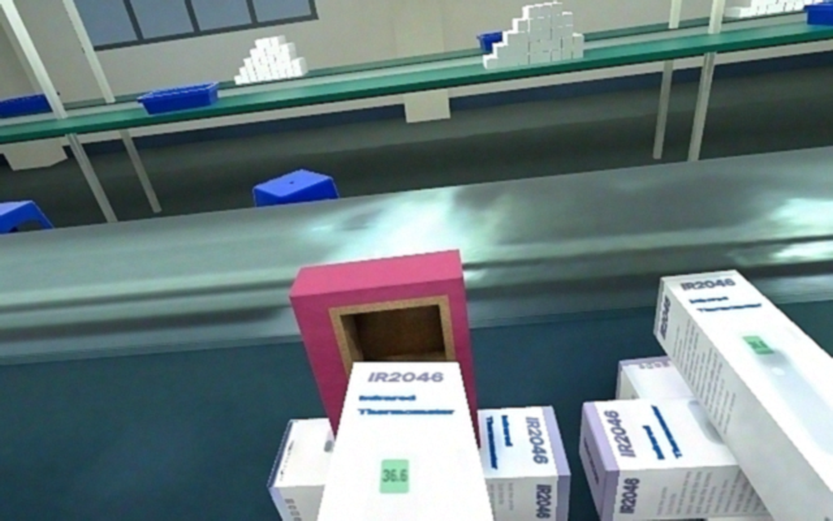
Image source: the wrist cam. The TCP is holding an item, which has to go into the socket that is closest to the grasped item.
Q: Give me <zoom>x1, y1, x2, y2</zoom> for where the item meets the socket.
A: <zoom>170, 171, 520, 521</zoom>
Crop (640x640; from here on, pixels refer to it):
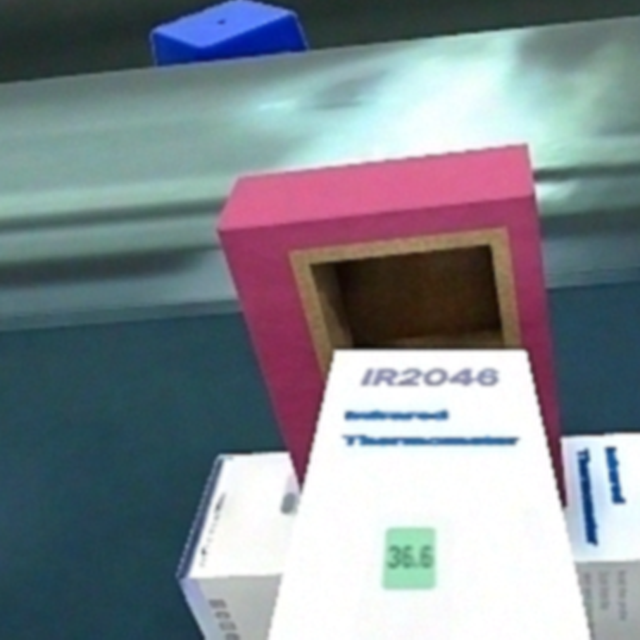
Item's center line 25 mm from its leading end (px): (430, 494)
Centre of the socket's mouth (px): (413, 325)
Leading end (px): (430, 432)
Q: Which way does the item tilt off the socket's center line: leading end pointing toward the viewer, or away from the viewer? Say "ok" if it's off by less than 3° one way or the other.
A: Away
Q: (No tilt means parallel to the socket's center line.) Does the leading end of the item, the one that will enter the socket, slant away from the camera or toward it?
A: away
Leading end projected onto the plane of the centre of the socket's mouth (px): (432, 363)
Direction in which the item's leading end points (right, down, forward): [-0.02, -0.26, 0.96]
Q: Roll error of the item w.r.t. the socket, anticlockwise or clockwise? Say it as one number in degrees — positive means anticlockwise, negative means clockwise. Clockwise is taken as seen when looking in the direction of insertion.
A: -8
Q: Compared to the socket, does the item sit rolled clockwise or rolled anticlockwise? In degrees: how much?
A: Clockwise, 8°
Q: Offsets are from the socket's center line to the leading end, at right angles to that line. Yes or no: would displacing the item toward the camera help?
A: Yes
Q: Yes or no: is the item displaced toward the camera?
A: No
